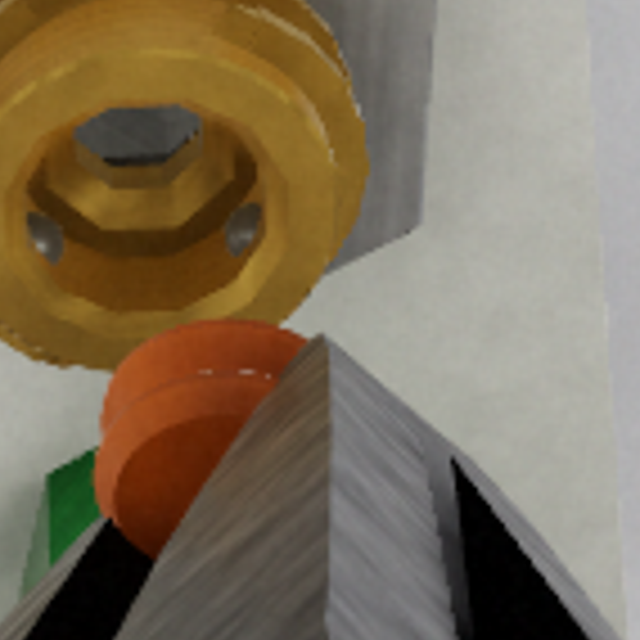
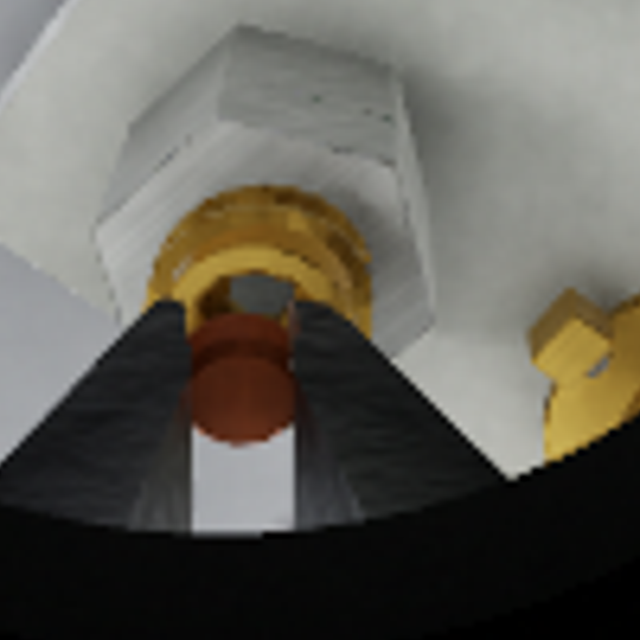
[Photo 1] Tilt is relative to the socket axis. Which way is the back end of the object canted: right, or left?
It's canted left.
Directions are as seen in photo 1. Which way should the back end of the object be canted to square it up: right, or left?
It should be canted right.
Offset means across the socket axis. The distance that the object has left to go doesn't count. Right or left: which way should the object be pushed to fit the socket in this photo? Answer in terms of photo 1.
It should be pushed to the left.
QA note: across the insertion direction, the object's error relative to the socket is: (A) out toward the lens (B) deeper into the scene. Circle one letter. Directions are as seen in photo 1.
B
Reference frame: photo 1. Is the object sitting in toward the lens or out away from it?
out
